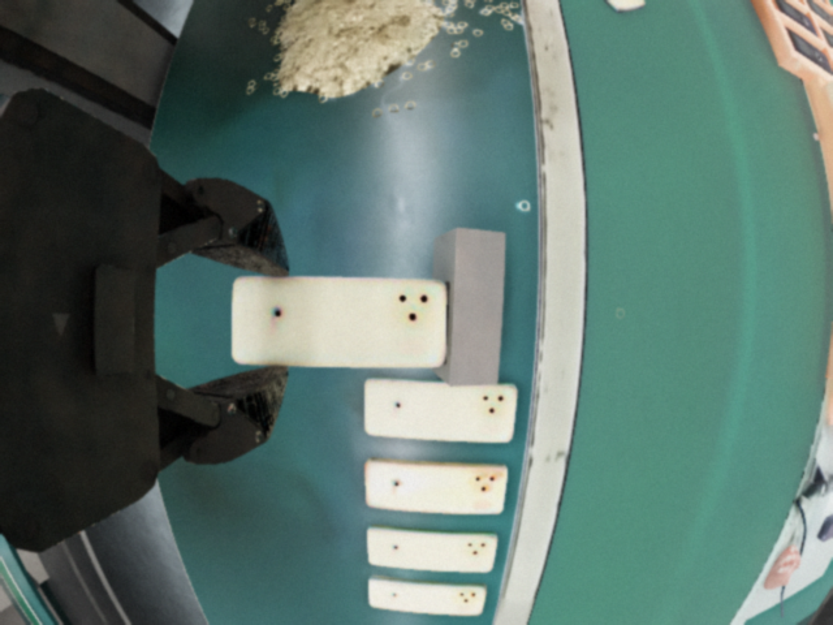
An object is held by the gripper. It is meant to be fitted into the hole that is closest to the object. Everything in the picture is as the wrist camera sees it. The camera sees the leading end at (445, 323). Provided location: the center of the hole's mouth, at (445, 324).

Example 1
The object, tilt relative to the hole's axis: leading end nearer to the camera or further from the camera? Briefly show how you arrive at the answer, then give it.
If it were straight, the object would be seen about 72° from end-on
It's seen about 76° from end-on
Its rear end leans 76 - 72 = 4° further from the camera, so its leading end points nearer to the camera
=> Nearer
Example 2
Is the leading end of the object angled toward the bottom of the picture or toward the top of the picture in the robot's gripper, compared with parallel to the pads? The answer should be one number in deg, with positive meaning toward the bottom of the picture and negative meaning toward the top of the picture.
1
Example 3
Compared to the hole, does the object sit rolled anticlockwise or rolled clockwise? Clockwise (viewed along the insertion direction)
Anticlockwise
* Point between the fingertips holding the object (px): (283, 321)
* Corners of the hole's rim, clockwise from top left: (445, 281), (450, 281), (445, 367), (441, 363)
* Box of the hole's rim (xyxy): [441, 281, 450, 367]
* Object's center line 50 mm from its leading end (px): (357, 322)
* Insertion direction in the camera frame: [0.97, 0.02, 0.22]
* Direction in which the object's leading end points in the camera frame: [0.99, 0.02, 0.16]
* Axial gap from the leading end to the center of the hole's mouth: 2.7 mm
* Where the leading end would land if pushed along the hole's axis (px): (449, 323)
